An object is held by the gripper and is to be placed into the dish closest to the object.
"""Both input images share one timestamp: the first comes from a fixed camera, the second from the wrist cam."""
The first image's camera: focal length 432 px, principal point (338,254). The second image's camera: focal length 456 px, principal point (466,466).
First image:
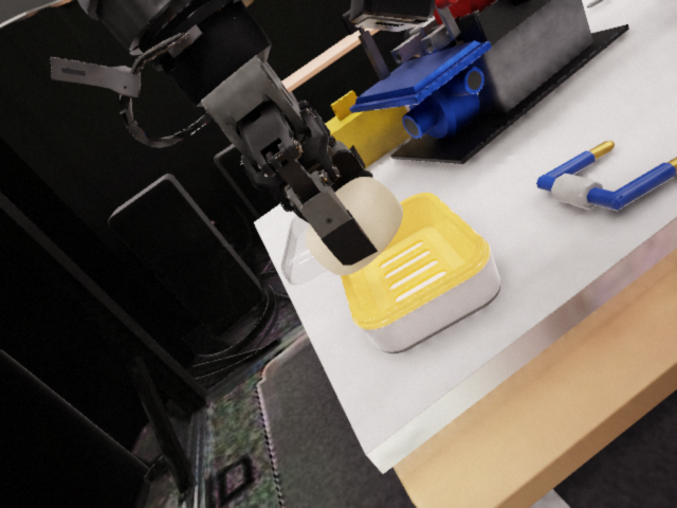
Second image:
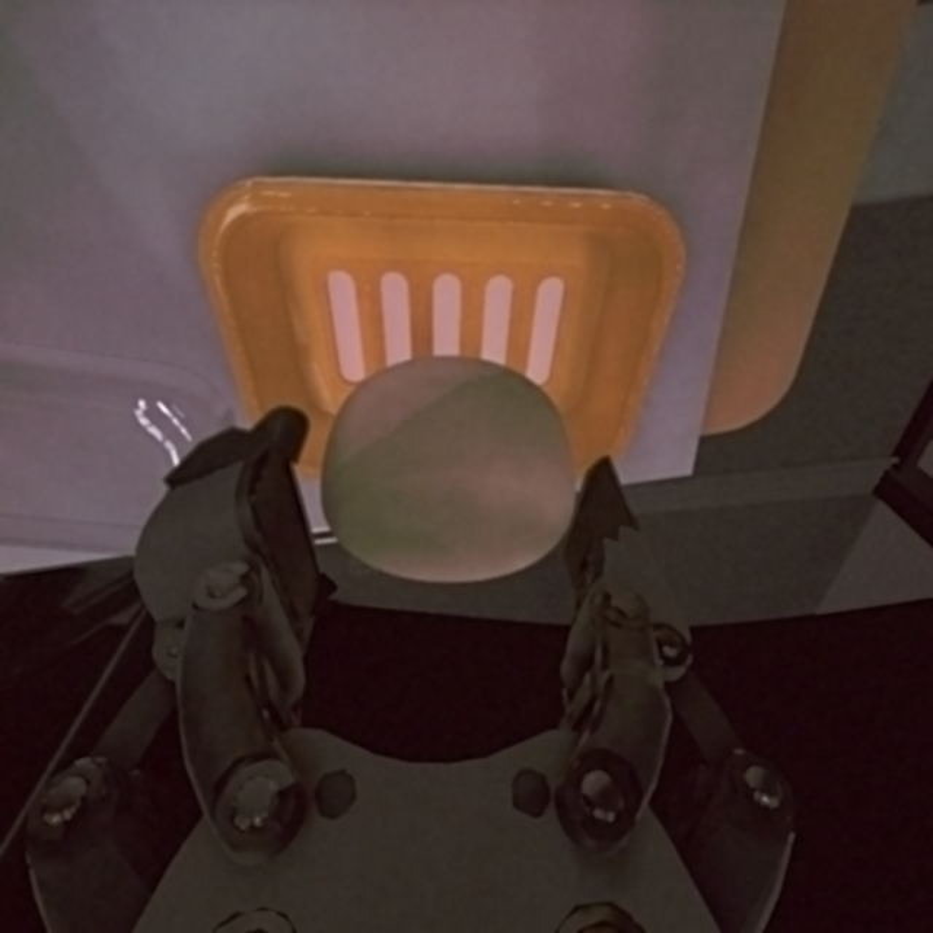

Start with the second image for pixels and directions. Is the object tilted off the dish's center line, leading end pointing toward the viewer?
Yes
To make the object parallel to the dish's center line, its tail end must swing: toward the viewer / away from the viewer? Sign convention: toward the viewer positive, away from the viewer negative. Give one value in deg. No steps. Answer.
13
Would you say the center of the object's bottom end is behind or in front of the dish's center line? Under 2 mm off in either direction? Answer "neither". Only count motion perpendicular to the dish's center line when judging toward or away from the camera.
Behind
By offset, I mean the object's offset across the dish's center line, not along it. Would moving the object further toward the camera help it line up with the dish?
Yes
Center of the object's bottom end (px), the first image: (367,239)
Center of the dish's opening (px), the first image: (396,246)
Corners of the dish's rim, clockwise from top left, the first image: (337,242), (422,190), (485,250), (361,322)
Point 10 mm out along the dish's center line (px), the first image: (390,235)
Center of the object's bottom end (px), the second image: (450,439)
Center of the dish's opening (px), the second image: (446,368)
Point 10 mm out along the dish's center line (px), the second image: (446,384)
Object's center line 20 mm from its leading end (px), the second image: (449,494)
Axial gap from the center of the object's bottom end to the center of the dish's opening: 16.3 mm
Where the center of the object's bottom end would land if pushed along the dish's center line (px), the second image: (449,410)
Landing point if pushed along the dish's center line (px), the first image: (379,257)
